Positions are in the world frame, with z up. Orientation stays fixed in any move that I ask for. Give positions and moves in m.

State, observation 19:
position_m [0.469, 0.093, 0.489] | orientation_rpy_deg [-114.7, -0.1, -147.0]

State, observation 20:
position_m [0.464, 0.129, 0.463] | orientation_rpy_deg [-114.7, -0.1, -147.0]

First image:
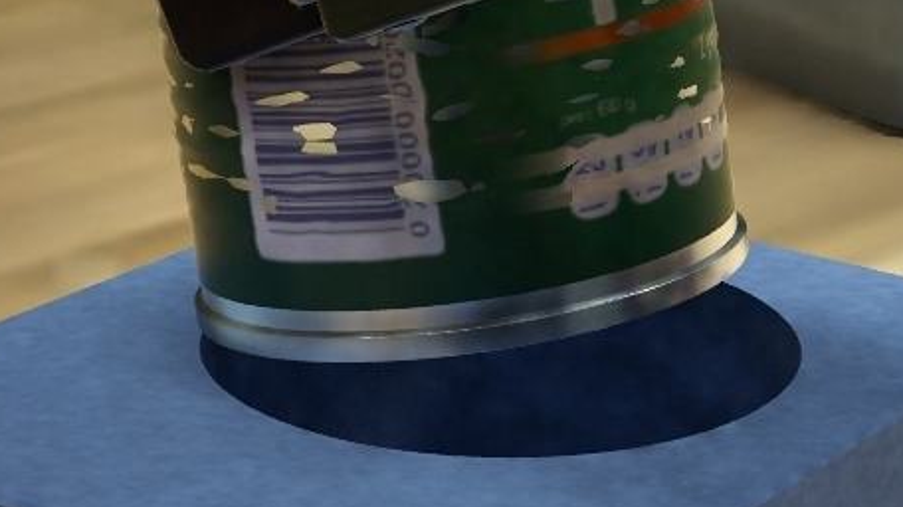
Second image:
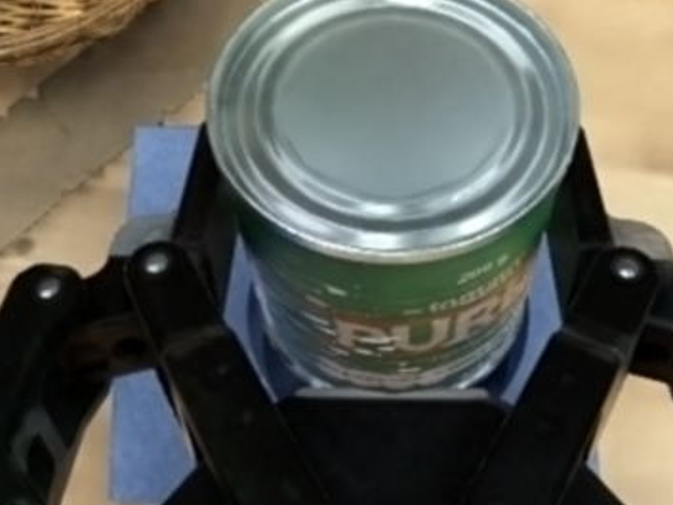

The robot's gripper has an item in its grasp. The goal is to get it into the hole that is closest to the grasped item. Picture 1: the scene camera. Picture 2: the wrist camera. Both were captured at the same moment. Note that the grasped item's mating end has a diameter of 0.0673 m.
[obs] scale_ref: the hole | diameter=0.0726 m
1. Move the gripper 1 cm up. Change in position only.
[0.000, 0.000, 0.010]

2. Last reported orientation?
[-114.7, -0.1, -147.0]

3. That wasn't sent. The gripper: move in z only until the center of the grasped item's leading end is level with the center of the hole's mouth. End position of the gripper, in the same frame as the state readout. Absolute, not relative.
[0.464, 0.129, 0.456]

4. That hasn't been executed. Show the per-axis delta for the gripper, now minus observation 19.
[-0.005, 0.036, -0.026]
